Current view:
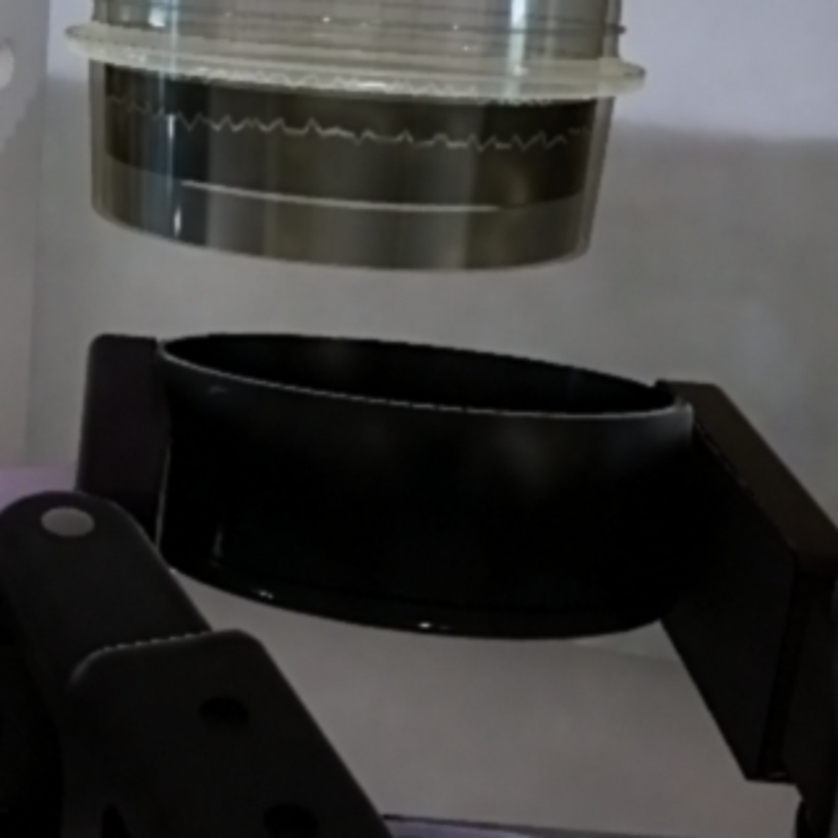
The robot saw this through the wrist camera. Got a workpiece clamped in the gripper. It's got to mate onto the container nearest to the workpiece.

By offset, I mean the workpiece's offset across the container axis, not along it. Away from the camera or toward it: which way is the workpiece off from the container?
away
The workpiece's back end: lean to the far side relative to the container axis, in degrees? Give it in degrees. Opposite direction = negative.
-8
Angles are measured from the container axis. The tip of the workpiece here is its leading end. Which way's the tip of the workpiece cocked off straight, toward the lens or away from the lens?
Away
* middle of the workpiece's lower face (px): [411, 368]
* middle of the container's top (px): [336, 218]
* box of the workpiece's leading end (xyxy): [149, 332, 692, 418]
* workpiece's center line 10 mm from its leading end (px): [404, 466]
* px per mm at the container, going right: 10.2
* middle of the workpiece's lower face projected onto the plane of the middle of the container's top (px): [423, 216]
